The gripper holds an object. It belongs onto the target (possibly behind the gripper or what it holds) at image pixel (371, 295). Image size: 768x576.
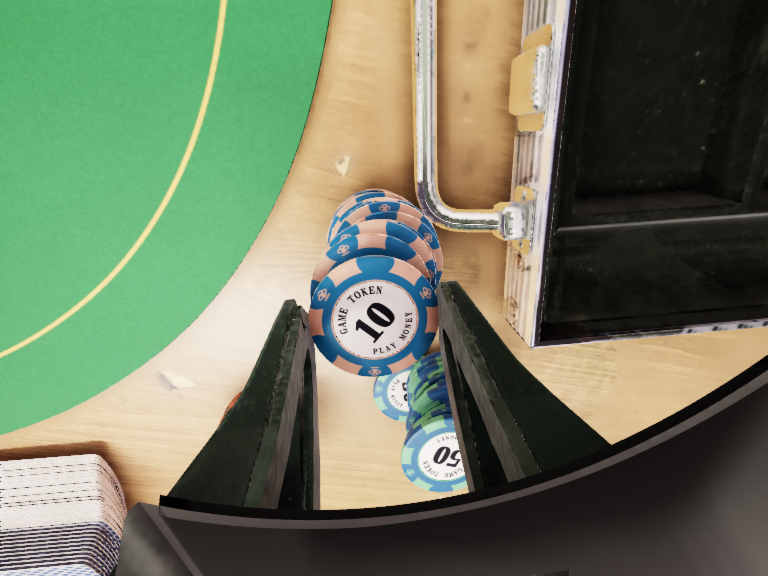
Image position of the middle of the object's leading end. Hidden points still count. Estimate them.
[374, 316]
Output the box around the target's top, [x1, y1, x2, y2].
[309, 235, 431, 348]
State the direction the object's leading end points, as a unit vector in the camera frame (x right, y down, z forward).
[-0.08, -0.34, 0.94]
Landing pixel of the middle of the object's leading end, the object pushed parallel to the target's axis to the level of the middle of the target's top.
[373, 305]
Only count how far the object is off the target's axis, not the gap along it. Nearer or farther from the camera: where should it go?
nearer
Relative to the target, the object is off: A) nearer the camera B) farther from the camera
B
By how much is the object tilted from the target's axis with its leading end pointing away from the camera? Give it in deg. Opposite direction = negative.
1
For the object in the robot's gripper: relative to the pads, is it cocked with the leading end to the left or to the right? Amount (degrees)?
left, 1°
